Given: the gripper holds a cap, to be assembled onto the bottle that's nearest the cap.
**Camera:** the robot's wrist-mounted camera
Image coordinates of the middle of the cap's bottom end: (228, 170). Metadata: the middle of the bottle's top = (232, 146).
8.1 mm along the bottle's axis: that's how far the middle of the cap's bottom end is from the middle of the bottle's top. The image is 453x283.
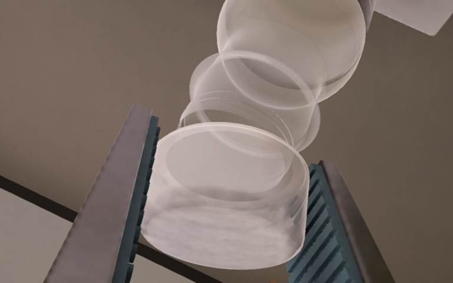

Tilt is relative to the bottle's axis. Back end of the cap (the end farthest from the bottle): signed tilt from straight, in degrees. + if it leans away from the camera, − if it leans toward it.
2°
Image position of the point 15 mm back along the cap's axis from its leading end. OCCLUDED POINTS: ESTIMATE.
(221, 221)
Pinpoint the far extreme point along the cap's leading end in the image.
(210, 204)
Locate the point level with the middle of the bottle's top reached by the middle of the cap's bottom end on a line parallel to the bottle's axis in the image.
(238, 149)
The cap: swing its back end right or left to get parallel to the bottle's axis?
left
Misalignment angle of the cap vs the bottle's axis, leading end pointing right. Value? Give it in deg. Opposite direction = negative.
-15
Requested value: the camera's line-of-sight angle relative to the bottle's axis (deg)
51°
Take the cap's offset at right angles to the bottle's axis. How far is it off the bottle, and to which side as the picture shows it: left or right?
1.9 mm to the right
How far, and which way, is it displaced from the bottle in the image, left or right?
1.9 mm right
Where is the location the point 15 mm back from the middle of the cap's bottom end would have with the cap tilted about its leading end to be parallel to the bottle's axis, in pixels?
(206, 215)
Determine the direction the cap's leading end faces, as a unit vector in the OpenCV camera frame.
[0.11, -0.80, 0.60]
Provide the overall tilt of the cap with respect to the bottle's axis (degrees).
15°
